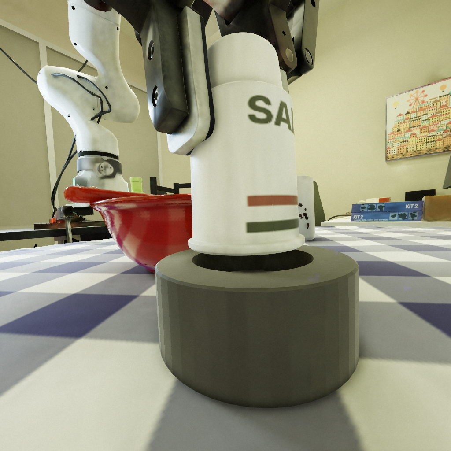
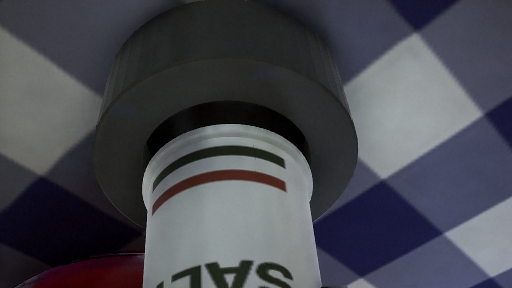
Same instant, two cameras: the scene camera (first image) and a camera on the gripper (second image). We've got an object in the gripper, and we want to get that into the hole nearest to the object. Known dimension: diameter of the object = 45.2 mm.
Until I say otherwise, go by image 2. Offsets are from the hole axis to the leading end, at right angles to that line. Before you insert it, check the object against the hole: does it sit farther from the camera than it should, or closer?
Farther

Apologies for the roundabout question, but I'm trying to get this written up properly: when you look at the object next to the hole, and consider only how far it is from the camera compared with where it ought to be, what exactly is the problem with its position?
It's too far from the camera

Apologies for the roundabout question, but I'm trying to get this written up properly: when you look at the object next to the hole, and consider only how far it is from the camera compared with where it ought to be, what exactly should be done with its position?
Move it closer to the camera
